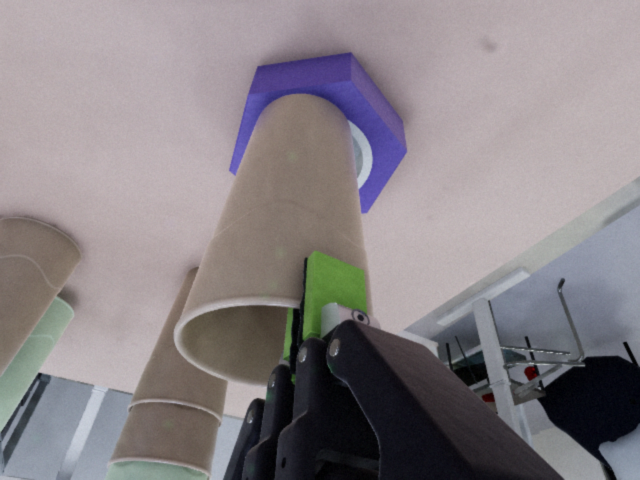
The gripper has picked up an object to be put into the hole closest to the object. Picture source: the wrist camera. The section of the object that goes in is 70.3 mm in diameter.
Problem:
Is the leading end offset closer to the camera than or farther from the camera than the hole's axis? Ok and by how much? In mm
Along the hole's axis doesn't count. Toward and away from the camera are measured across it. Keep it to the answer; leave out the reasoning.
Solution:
closer, 21.8 mm
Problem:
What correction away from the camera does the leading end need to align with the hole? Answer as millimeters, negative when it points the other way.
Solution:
21.8
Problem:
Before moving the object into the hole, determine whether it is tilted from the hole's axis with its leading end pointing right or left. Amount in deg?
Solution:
0 degrees
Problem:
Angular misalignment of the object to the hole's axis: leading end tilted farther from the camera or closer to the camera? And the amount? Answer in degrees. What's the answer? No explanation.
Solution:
closer, 2 degrees
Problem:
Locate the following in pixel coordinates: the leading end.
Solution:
[303, 136]
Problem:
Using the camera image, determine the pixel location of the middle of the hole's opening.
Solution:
[314, 161]
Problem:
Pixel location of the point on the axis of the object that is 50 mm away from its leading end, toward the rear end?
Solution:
[297, 185]
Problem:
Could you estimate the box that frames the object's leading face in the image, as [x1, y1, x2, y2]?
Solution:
[256, 92, 351, 172]
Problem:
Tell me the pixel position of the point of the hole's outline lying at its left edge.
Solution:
[266, 155]
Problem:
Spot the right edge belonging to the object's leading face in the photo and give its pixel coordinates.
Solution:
[350, 142]
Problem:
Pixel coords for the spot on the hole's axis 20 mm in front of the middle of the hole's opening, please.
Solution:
[313, 179]
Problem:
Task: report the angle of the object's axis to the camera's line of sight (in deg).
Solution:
36 degrees
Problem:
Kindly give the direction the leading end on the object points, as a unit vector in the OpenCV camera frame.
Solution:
[0.05, -0.77, 0.64]
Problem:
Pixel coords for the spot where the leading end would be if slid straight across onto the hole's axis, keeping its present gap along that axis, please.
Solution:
[314, 162]
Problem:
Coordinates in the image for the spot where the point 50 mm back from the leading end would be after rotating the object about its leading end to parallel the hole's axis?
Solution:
[297, 183]
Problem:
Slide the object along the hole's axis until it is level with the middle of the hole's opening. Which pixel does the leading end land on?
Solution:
[304, 135]
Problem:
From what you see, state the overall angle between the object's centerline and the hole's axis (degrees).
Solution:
2 degrees
